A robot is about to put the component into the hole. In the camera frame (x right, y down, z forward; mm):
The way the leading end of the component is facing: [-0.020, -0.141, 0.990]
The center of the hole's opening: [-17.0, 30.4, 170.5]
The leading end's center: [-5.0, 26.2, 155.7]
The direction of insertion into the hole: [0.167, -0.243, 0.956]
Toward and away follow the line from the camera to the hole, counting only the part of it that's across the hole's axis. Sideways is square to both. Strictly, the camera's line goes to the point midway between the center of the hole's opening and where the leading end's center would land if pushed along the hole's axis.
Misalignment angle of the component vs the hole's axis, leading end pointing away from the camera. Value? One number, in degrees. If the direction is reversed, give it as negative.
10.5
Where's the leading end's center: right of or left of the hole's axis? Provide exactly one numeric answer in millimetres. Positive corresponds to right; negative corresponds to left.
9
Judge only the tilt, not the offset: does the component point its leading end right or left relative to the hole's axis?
left
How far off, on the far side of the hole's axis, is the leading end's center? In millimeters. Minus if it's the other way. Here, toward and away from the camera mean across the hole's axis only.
-13
